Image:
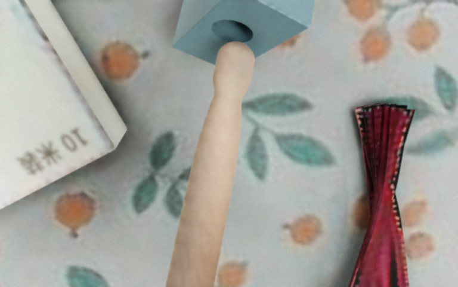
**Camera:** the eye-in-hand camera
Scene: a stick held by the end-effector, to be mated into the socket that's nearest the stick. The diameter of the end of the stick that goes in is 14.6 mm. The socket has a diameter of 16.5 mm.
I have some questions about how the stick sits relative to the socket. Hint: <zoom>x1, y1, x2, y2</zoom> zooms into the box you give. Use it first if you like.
<zoom>150, 0, 350, 200</zoom>
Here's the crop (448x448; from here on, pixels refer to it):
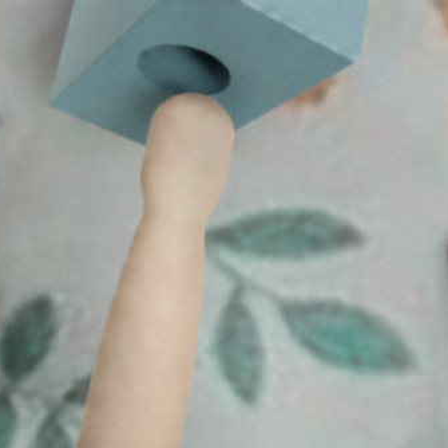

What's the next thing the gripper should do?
Swing the stick's rear end 3° toward the viewer, pivoting on its leading end. Move the stick 4 mm to the left and 2 mm toward the viewer. Then slide it straight in.

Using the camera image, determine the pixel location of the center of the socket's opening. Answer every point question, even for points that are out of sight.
[183, 71]

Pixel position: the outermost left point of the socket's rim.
[136, 61]

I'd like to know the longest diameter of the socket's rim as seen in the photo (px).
96

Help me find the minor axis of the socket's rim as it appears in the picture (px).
48

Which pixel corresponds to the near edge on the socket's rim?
[188, 46]

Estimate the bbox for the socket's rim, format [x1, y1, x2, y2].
[137, 44, 230, 96]

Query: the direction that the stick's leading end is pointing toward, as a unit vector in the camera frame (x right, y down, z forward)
[0.19, -0.96, 0.18]

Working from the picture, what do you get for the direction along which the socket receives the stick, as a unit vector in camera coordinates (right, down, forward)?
[0.19, -0.95, 0.23]

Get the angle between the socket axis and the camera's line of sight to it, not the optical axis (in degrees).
61

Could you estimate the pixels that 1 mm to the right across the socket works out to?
5.8

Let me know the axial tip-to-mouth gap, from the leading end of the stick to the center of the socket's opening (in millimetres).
3

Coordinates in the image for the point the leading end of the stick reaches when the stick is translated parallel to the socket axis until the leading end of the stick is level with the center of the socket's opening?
[202, 82]

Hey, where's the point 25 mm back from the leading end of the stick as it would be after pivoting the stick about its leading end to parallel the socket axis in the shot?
[171, 230]
